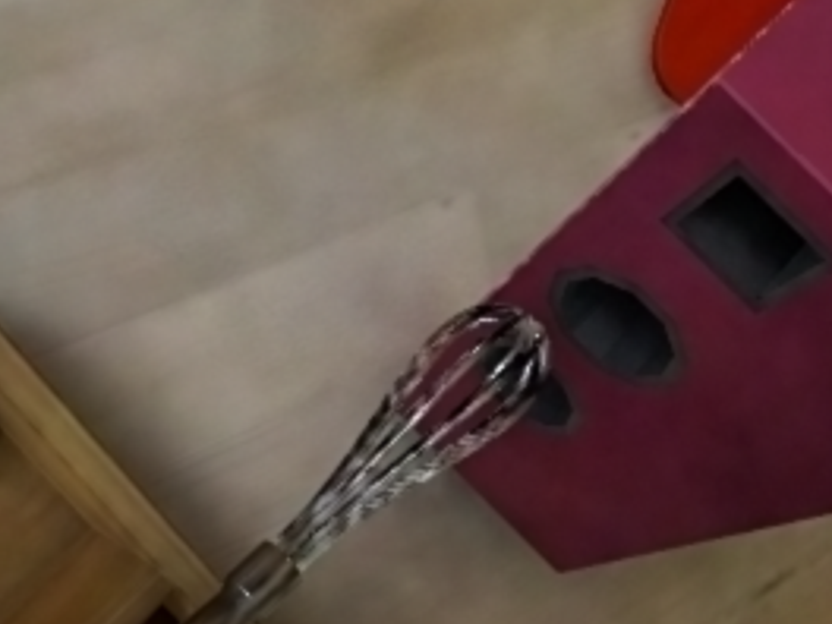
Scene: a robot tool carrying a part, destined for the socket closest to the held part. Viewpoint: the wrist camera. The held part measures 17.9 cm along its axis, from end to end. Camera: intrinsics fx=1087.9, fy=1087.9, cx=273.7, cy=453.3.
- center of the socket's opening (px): [614, 328]
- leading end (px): [531, 322]
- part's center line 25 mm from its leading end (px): [424, 426]
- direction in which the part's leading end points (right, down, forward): [0.71, -0.66, 0.24]
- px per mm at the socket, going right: 6.2
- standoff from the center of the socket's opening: 12 mm
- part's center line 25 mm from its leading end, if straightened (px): [428, 428]
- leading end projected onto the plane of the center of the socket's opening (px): [576, 276]

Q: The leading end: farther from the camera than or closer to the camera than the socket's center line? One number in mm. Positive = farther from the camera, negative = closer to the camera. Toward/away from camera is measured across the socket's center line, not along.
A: -4

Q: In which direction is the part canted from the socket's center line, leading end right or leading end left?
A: right
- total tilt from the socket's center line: 2°
